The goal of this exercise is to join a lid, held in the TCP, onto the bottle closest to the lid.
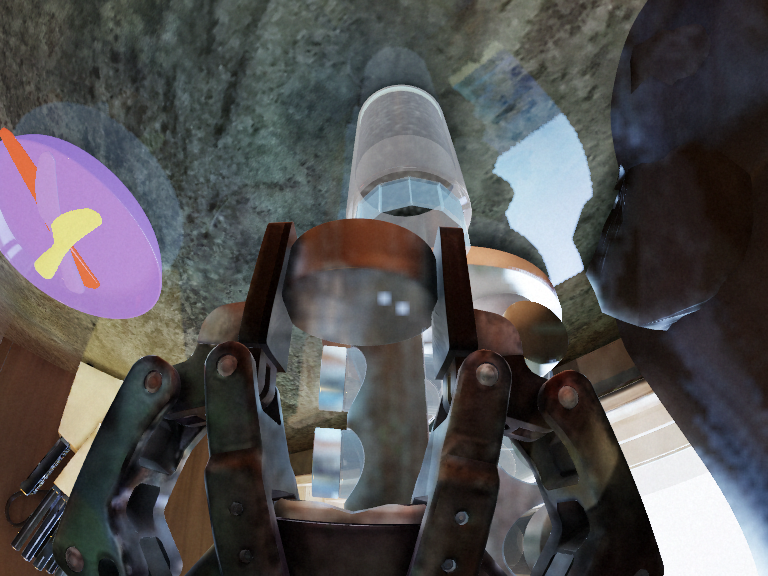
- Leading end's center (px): x=362, y=267
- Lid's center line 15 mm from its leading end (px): x=359, y=313
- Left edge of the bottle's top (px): x=352, y=249
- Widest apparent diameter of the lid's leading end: 148 px
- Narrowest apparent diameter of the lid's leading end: 88 px
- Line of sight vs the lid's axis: 54°
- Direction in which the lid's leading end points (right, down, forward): [0.02, -0.84, 0.54]
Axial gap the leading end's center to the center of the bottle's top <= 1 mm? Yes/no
No
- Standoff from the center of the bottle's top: 9.0 mm
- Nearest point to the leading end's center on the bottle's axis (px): x=413, y=270
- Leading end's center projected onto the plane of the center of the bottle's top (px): x=363, y=245
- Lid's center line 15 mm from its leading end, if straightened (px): x=360, y=310
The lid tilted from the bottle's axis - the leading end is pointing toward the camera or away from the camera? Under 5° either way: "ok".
Toward
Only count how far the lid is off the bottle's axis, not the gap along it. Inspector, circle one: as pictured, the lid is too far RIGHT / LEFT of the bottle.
Left
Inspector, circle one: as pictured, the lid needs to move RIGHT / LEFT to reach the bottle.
Right
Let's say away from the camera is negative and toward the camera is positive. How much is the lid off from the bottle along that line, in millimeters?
+1.6 mm
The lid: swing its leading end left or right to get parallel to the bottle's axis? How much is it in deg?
Left, 1°
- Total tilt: 6°
